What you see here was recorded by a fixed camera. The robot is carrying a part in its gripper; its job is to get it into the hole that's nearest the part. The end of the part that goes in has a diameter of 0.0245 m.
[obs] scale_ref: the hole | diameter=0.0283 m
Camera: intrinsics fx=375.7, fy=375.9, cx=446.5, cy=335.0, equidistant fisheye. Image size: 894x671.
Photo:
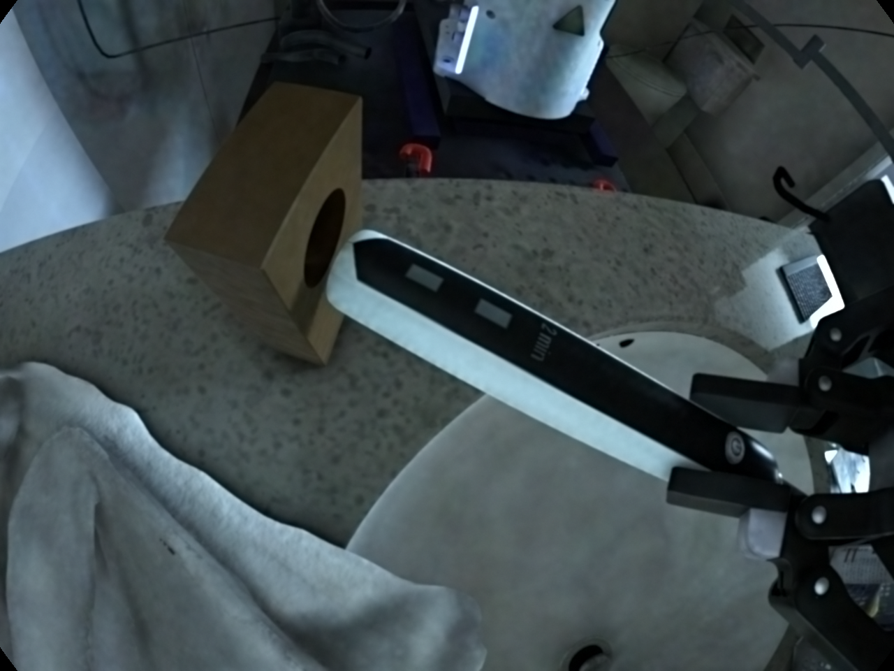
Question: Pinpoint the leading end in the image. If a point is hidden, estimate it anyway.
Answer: [347, 266]
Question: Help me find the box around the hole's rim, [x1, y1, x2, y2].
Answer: [303, 187, 345, 288]
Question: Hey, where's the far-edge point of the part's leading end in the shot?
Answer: [360, 269]
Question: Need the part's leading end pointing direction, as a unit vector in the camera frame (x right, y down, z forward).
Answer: [-0.89, -0.46, 0.03]
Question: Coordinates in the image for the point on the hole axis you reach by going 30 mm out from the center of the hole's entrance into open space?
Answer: [433, 271]
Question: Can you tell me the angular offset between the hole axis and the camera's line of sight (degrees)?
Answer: 74°
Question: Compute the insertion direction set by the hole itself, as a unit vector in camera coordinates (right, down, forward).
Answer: [-0.95, -0.30, -0.10]
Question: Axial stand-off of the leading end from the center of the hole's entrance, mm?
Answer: 7.2 mm
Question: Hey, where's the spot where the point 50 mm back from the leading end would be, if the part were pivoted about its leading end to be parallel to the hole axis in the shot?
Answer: [519, 321]
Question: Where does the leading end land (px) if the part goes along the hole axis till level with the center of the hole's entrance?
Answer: [323, 258]
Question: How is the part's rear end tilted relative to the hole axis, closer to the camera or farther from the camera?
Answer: Closer
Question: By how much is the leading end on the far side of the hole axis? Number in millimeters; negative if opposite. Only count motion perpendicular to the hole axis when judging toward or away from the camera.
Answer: 4.1
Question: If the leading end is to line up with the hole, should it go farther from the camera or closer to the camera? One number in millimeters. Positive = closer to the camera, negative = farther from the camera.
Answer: 4.1
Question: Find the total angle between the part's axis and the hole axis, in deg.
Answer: 12°
